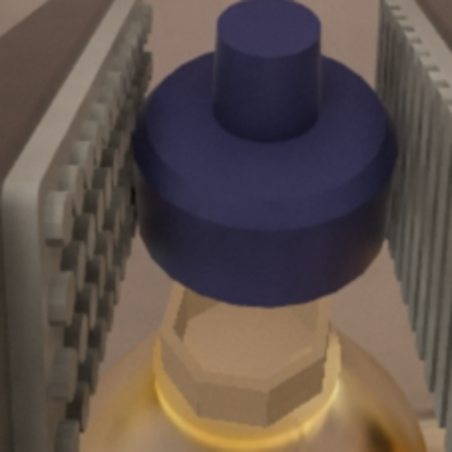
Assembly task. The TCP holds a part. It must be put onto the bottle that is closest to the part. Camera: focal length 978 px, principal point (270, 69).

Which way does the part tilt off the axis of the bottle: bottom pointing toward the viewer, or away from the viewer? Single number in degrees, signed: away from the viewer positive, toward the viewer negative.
0
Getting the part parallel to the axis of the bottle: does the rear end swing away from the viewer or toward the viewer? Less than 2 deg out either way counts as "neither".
neither
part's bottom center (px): (263, 206)
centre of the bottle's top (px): (248, 316)
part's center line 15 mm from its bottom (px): (266, 89)
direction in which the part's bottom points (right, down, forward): [-0.03, 0.79, 0.61]
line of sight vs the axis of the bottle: 38 deg
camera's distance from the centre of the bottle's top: 11.4 cm
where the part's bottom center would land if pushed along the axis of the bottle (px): (261, 329)
